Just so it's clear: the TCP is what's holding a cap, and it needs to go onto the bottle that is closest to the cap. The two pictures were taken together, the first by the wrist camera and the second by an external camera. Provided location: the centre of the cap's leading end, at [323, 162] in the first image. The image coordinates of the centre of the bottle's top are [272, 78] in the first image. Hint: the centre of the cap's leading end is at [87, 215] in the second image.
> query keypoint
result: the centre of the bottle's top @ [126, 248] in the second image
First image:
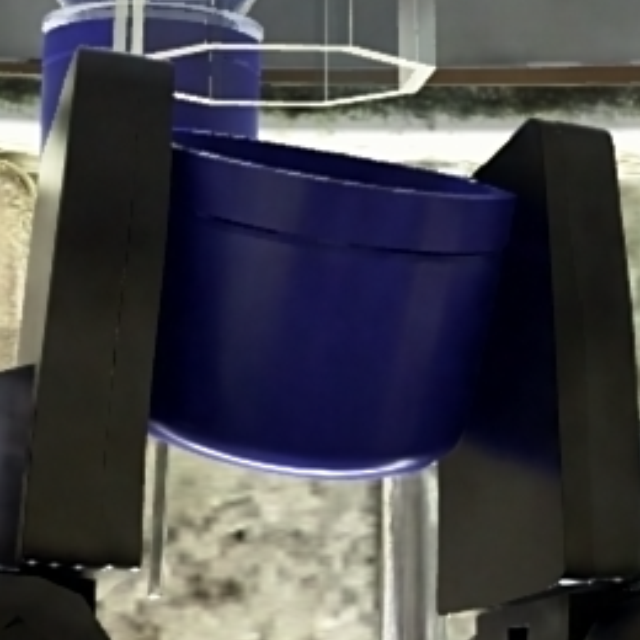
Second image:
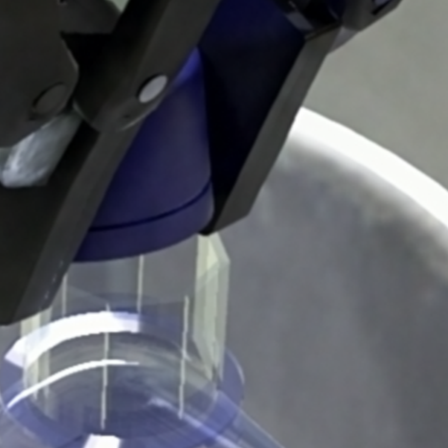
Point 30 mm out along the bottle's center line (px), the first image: [266, 460]
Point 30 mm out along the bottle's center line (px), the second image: [136, 50]
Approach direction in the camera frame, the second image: [-0.04, 0.82, 0.58]
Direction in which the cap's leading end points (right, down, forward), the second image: [0.05, 0.93, 0.36]
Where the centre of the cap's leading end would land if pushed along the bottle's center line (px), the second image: [85, 255]
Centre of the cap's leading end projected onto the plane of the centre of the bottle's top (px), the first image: [323, 87]

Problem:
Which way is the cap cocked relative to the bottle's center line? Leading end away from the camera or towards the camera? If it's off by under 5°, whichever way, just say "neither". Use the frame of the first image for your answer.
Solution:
Towards

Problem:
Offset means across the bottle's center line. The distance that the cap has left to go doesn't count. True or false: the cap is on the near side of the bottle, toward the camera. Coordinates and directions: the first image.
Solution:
False

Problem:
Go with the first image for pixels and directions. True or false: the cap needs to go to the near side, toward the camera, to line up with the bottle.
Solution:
True
